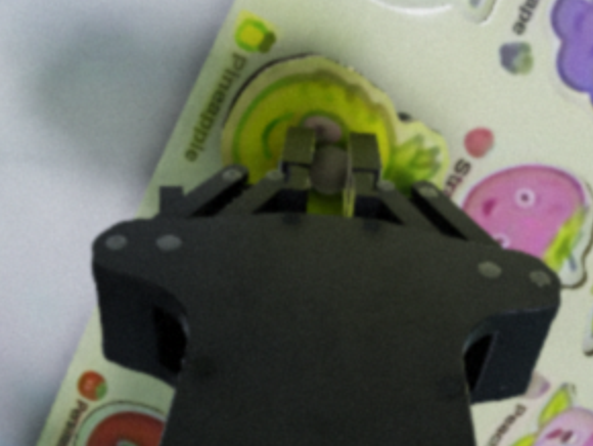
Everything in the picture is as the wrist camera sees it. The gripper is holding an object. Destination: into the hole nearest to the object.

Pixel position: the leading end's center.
x=334, y=157
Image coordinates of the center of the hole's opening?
x=326, y=151
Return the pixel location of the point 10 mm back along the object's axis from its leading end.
x=335, y=168
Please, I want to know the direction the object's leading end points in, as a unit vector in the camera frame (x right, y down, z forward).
[0.09, -0.23, 0.97]
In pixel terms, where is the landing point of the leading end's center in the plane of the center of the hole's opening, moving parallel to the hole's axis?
x=334, y=146
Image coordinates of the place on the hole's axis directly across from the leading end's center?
x=326, y=161
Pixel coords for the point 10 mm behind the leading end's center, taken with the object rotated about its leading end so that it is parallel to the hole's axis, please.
x=335, y=166
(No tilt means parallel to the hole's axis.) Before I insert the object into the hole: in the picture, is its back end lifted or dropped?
Dropped
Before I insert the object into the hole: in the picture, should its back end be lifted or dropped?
Lifted
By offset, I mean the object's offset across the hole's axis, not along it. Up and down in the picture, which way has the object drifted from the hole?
Up
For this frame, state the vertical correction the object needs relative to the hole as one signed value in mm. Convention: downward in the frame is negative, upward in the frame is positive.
-1 mm
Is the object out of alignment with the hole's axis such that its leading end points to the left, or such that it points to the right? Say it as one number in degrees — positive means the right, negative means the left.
0
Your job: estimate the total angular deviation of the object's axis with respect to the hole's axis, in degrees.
4
